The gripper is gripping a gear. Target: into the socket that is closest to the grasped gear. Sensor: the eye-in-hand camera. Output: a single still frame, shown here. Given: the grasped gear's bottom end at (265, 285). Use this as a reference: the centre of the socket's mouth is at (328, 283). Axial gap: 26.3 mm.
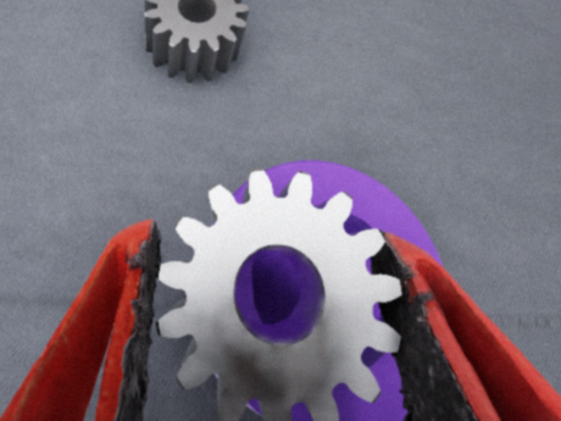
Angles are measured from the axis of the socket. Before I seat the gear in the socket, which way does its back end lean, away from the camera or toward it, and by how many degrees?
Toward the camera, by 9 degrees.

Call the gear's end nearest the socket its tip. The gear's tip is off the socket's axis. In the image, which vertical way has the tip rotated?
Up

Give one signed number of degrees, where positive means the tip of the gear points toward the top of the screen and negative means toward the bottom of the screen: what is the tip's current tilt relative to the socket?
5

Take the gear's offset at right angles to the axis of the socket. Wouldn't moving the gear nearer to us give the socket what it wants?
No

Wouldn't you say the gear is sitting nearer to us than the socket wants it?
Yes
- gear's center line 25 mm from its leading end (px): (278, 293)
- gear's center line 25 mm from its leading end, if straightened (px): (294, 270)
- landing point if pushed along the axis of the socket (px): (246, 296)
